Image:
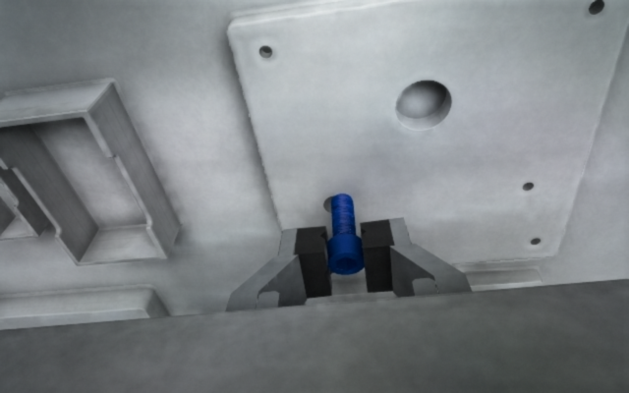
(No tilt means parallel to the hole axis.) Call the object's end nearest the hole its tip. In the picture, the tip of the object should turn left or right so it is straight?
right
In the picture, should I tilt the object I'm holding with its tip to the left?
No
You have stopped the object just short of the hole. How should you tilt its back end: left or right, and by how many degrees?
Left, 2°
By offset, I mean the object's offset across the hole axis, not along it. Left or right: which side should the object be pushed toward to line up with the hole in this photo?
left
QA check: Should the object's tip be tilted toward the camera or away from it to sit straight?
The tip should be tilted 6° away from the camera.
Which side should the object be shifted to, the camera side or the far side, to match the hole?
The far side, 4.0 mm.
